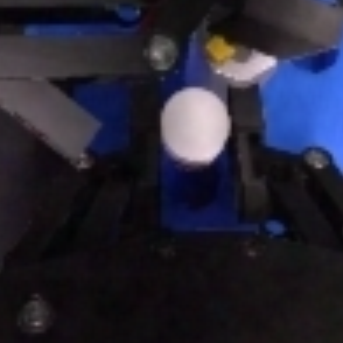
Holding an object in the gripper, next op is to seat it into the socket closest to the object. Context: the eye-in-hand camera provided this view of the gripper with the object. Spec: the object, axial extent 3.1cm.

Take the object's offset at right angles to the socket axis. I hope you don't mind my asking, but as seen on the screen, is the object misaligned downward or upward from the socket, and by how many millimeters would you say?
Upward, 9.9 mm
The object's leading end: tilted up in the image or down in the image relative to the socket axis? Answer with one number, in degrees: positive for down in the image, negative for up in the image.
1
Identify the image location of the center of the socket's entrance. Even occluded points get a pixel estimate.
(194, 176)
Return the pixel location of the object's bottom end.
(190, 138)
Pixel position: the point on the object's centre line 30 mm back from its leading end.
(195, 123)
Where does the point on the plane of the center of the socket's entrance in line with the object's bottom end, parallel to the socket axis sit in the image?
(188, 142)
